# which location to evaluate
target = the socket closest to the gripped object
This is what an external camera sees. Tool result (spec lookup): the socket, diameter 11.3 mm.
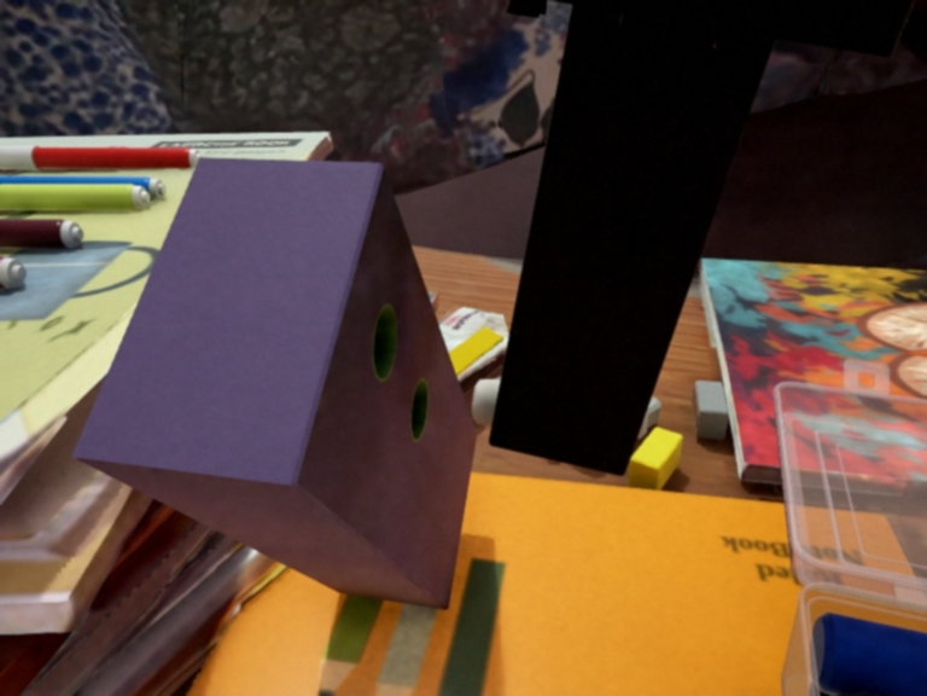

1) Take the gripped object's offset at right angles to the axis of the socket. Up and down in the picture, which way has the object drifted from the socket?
Up
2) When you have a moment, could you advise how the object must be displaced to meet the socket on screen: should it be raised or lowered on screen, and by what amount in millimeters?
Lowered, 2.6 mm
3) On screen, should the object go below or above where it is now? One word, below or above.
below
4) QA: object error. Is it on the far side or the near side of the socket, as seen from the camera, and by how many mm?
Near side, 2.2 mm
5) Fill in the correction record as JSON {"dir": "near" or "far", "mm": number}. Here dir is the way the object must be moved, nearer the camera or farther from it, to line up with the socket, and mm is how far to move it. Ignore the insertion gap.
{"dir": "far", "mm": 2.2}
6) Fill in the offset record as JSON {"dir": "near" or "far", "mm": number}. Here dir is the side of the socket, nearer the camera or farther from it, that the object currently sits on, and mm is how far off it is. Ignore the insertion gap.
{"dir": "near", "mm": 2.2}
